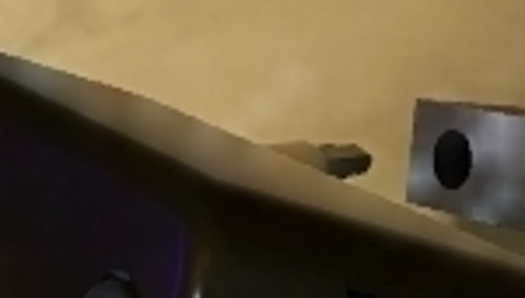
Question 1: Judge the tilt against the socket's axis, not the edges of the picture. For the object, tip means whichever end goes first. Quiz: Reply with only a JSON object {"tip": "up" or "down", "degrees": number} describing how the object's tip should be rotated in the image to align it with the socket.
{"tip": "down", "degrees": 6}
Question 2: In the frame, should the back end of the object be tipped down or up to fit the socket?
up
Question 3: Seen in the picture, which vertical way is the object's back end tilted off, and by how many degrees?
Down, 6°
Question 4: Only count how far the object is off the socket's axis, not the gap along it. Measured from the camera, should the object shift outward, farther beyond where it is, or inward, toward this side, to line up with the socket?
Inward
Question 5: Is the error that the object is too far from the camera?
Yes
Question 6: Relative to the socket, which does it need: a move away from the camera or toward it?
toward
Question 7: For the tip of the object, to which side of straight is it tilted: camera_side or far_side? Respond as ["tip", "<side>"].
["tip", "far_side"]
